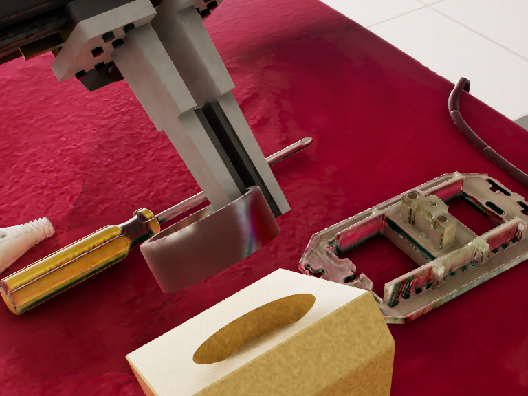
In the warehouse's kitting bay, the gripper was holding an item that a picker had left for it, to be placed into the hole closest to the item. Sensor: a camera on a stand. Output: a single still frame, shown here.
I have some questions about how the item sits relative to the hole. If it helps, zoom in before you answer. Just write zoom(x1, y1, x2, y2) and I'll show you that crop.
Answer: zoom(110, 106, 400, 396)
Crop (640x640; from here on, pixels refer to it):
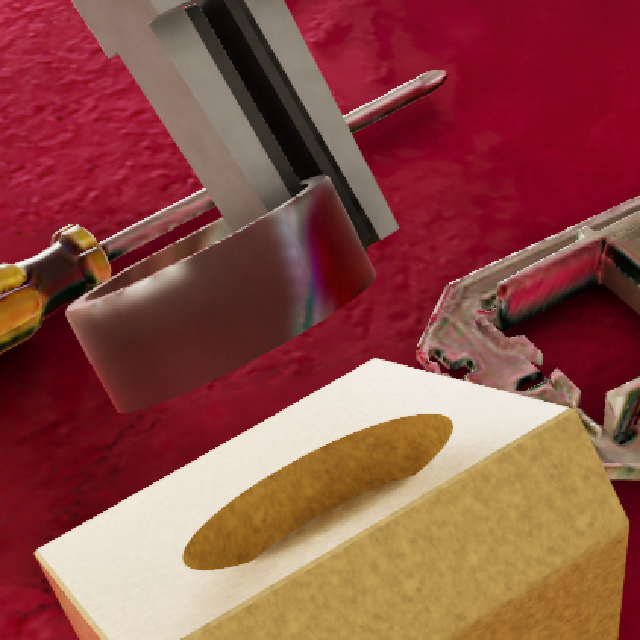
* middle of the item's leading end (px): (246, 340)
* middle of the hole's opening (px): (317, 488)
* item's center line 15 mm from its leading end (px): (201, 254)
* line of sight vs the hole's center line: 74 deg
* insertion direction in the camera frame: [0.43, 0.89, 0.14]
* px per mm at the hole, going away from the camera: 1.8
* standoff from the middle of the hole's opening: 25.0 mm
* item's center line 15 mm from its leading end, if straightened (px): (203, 253)
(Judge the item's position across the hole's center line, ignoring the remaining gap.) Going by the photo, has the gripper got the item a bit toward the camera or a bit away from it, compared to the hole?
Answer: A bit away from the camera, 2.7 mm.
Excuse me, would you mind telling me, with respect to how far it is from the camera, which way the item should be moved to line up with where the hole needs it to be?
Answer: Nearer the camera
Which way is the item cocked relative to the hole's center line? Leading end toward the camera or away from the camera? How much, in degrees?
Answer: toward, 3 deg
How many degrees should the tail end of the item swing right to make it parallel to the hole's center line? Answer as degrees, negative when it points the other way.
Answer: 1
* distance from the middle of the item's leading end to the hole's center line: 2.7 mm
